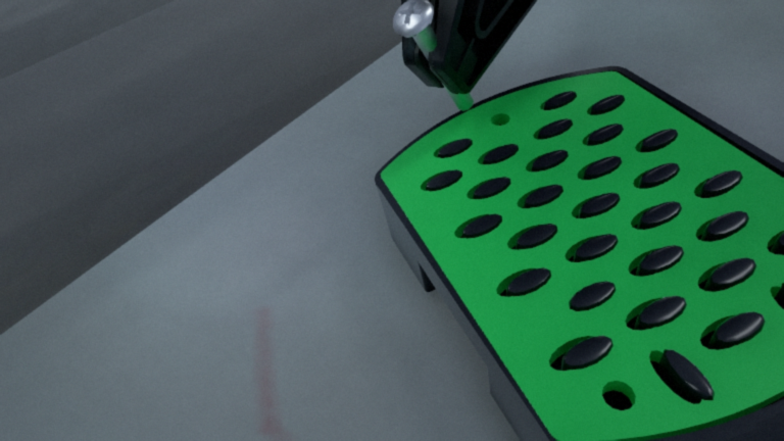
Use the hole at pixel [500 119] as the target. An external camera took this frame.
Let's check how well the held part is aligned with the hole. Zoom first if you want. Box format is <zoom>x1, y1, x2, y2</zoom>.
<zoom>340, 0, 560, 220</zoom>
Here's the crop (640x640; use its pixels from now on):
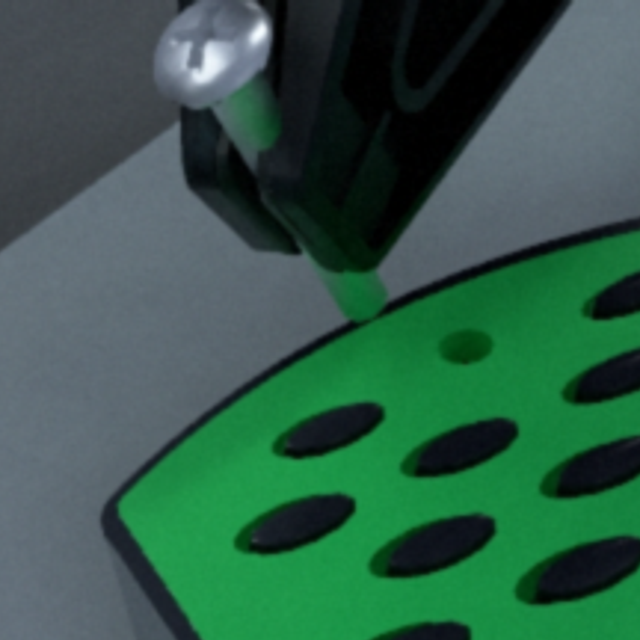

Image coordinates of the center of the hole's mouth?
[465, 346]

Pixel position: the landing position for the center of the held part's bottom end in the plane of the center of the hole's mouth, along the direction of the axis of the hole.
[368, 343]

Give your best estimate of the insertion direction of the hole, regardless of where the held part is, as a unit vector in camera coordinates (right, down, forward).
[0.19, 0.67, 0.72]

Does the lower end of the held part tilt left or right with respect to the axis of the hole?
right

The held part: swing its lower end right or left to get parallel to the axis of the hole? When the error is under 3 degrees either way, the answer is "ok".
left

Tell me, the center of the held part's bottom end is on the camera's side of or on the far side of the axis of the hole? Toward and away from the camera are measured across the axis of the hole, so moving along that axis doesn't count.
far side

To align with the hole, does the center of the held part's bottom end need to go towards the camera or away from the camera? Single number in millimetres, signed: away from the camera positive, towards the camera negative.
-1.8

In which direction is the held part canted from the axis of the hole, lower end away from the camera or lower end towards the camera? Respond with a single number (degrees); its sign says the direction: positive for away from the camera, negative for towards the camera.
20.4

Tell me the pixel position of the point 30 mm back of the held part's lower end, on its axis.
[208, 45]

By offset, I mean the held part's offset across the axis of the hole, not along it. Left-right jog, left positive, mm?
-7.4 mm

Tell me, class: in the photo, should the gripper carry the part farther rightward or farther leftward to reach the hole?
It should carry it farther rightward.

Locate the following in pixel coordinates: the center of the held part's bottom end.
[363, 300]
